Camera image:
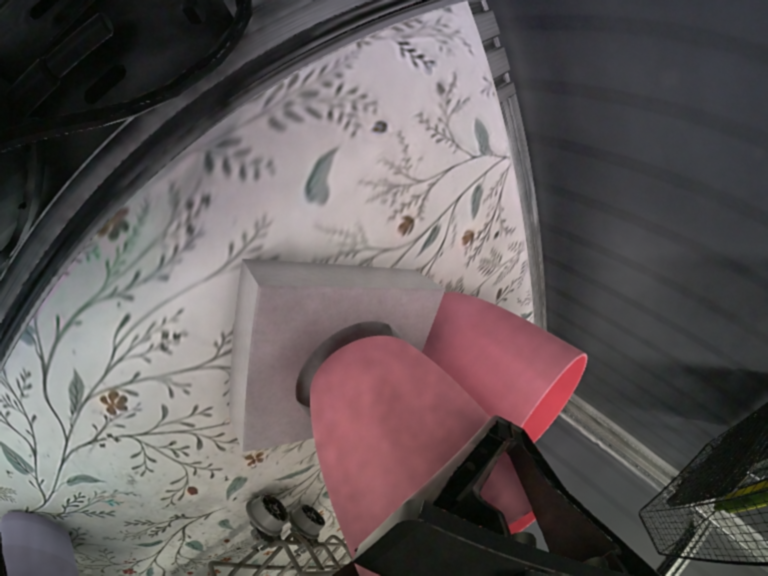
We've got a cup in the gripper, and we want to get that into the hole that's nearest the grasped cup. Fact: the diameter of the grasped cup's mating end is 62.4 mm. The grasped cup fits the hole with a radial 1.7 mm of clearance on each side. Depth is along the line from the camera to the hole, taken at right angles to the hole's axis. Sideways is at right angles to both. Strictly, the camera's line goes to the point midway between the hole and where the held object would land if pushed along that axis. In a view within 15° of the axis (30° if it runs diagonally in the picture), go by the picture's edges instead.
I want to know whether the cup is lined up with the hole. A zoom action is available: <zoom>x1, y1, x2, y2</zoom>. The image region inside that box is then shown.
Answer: <zoom>230, 260, 510, 540</zoom>
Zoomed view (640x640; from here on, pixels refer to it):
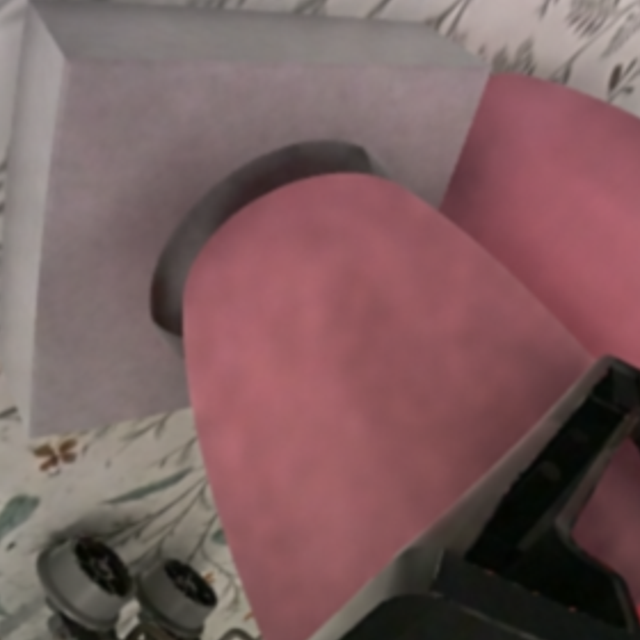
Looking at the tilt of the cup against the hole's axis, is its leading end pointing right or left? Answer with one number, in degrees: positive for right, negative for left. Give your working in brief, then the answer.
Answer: Leading end at (305,267)
50 mm back along its center line: (404,443)
If it were straight, that would be at (444,419)
The difference has a component of 45.6 px left
At about 5.27 px/mm, that's 45.6 / 5.27 = 8.7 mm
Its rear end leans asin(8.7 / 50) = 10° that way, so its leading end points right
Answer: +10
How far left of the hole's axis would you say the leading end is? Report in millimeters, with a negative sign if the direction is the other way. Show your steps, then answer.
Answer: Leading end at (305,267), hole at (282,263)
Gap along the axis ≈ 4.6 mm
Pushed straight in, it lands at (294,255)
Its miss has a component of 14.4 px right
Scale that way ≈ 4.32 px/mm
Offset = 14.4 / 4.32 = 3.3 mm
Answer: -3.3
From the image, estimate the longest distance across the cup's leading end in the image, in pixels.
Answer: 246 px
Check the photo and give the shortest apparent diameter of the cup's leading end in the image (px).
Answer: 157 px
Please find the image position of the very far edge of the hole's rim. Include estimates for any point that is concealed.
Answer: (334,322)
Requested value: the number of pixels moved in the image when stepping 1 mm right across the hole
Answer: 4.3
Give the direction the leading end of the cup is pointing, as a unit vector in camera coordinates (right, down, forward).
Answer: [-0.41, -0.50, 0.77]
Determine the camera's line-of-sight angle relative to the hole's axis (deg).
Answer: 51 degrees
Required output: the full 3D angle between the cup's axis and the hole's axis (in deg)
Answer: 10 degrees
